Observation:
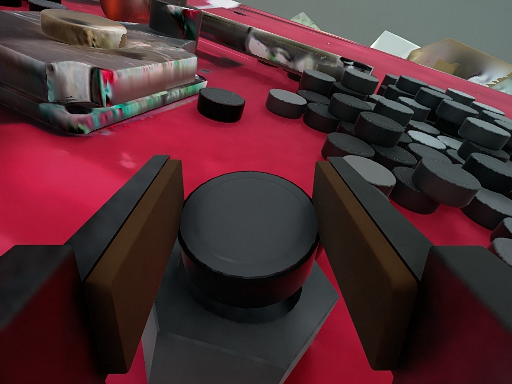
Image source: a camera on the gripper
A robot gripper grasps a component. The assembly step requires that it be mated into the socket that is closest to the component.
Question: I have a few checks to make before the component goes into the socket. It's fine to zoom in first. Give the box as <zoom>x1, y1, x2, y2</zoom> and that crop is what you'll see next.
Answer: <zoom>90, 90, 360, 360</zoom>
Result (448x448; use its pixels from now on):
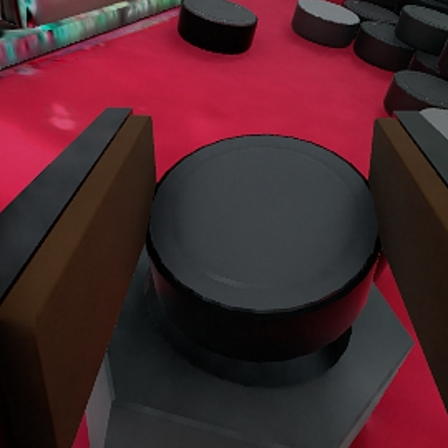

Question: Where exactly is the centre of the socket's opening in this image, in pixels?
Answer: [252, 293]

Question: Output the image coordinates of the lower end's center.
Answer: [263, 266]

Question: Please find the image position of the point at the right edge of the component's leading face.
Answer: [368, 291]

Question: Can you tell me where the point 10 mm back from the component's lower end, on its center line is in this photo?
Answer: [264, 227]

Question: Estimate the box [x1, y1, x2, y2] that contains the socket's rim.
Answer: [144, 223, 352, 387]

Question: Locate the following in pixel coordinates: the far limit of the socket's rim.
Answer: [273, 231]

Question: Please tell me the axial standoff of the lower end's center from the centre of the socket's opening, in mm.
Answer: 6.2 mm

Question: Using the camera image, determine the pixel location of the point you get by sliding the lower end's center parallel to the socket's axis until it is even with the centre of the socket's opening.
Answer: [254, 292]

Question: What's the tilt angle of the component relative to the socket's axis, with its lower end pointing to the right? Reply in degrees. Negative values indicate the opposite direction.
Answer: 10.4

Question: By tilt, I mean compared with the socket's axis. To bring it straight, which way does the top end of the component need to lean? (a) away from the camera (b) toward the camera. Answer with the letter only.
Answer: a

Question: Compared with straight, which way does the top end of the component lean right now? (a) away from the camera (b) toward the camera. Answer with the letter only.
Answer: b

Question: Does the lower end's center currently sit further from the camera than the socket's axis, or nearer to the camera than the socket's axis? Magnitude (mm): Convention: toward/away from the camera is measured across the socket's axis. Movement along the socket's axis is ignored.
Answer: Further, 0.3 mm

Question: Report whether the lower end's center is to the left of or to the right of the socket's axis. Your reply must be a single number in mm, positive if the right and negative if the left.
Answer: 0.3
